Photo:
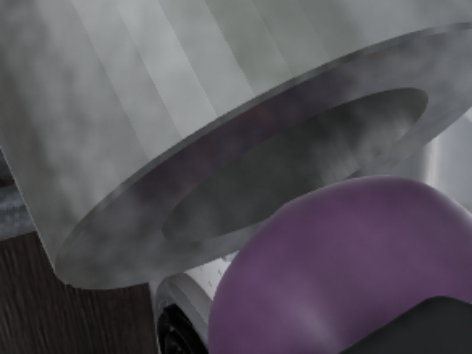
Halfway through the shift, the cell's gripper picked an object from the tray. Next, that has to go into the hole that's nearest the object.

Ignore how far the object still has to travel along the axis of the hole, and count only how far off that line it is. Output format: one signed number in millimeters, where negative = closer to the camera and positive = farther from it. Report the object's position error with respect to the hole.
-9.7
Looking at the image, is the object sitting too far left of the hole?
Yes
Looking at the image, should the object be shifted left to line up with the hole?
No
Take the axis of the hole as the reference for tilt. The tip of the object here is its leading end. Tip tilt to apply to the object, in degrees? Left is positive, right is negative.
-5°
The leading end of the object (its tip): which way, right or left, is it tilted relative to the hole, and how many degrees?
Left, 5°
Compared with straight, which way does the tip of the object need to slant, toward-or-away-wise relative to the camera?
Away from the camera
